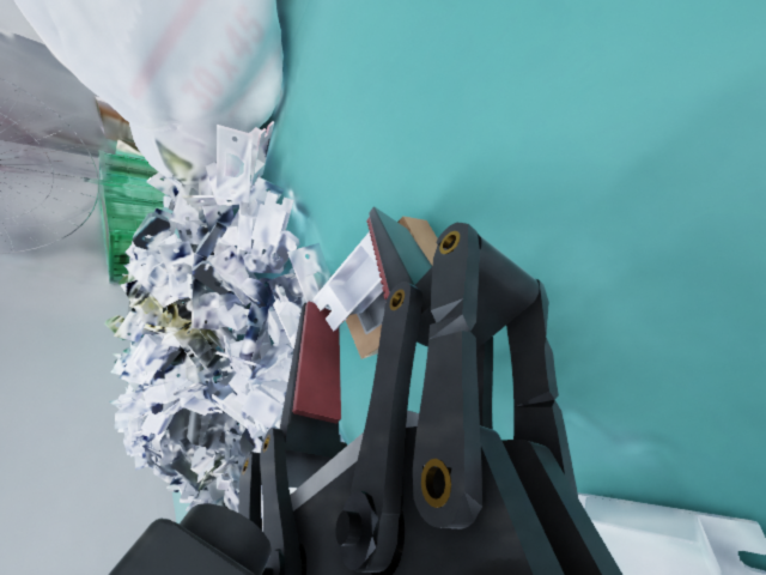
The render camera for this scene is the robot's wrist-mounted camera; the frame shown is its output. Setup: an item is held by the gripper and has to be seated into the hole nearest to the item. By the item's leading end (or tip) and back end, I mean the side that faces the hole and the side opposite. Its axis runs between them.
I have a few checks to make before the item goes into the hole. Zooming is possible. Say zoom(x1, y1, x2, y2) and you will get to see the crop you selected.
zoom(280, 160, 460, 340)
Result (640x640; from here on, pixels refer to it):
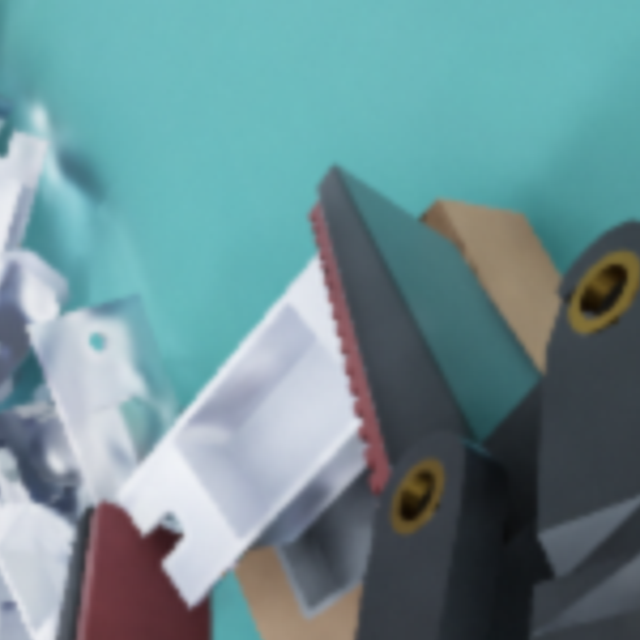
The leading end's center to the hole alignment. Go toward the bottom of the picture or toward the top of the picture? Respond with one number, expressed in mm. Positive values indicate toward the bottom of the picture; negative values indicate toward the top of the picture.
13
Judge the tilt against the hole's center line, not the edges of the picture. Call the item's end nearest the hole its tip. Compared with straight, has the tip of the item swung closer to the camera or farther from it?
farther
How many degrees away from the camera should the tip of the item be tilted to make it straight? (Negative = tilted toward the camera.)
-13°
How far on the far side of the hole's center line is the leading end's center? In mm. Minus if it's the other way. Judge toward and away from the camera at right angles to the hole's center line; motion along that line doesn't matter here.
-3
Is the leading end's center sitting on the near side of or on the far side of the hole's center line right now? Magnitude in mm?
3 mm to the near side
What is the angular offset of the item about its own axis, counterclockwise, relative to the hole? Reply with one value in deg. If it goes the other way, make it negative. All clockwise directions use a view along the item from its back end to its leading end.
12
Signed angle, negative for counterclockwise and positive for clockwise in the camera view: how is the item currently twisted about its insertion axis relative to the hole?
-12°
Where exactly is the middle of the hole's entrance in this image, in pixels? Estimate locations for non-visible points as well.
(337, 504)
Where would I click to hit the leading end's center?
(316, 428)
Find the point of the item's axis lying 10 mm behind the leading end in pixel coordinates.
(281, 424)
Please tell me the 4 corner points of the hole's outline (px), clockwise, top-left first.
(257, 489), (368, 388), (433, 521), (309, 611)
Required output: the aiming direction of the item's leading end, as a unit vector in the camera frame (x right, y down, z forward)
[0.51, 0.04, 0.86]
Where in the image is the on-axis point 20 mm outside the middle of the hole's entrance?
(247, 517)
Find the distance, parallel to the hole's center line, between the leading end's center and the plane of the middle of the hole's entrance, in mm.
6 mm
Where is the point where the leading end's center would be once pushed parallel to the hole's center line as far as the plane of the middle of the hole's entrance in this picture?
(340, 427)
